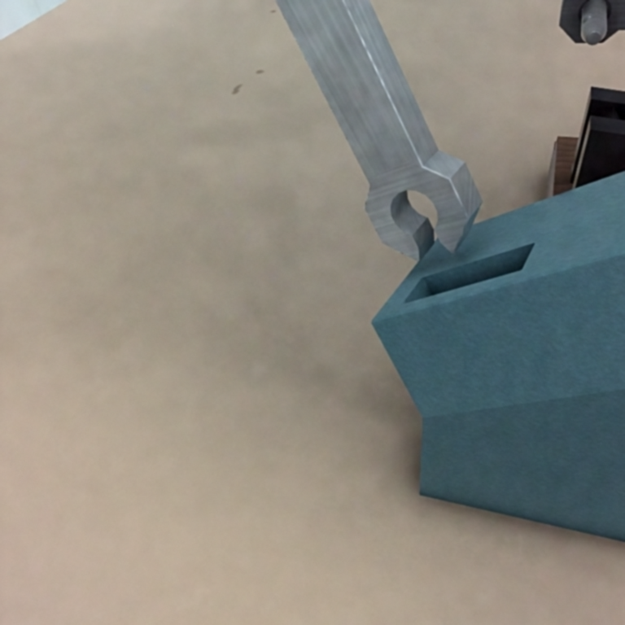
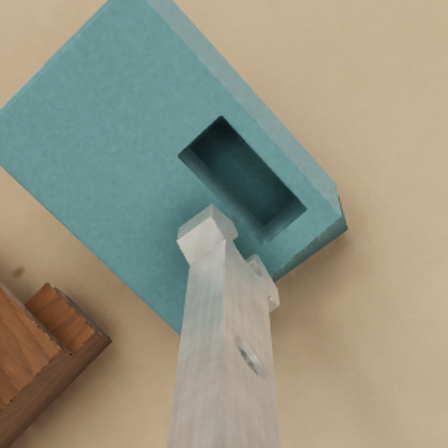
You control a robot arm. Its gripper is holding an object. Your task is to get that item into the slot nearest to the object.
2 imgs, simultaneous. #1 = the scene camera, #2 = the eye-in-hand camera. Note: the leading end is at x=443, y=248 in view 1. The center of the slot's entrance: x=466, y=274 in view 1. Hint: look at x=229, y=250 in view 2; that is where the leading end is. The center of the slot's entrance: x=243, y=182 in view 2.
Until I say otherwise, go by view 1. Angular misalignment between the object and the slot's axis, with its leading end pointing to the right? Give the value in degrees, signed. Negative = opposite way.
0

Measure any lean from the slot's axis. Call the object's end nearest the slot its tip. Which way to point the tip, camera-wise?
Toward the camera.

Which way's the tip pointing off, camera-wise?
Away from the camera.

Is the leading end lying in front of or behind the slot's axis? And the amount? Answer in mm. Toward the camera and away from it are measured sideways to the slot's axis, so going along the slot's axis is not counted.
15.9 mm behind

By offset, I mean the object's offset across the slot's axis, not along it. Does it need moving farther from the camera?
No.

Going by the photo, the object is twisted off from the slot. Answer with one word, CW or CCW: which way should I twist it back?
CCW
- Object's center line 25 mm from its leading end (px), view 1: x=401, y=162
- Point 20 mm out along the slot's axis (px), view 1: x=430, y=198
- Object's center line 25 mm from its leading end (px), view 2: x=228, y=283

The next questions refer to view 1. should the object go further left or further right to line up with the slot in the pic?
further right

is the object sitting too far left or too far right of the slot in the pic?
too far left
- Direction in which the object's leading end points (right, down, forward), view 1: [0.48, 0.82, 0.32]
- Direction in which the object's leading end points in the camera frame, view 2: [-0.08, -0.43, 0.90]
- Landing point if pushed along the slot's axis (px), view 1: x=449, y=261
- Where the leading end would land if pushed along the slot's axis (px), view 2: x=229, y=245
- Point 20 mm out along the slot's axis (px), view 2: x=241, y=209
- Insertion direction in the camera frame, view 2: [-0.05, -0.48, 0.87]

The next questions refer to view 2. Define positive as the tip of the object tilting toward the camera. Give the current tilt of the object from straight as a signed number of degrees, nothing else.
-4

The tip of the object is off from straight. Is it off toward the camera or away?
away

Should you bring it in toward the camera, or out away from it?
In toward the camera

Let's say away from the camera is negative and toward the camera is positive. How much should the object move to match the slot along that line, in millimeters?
+15.9 mm
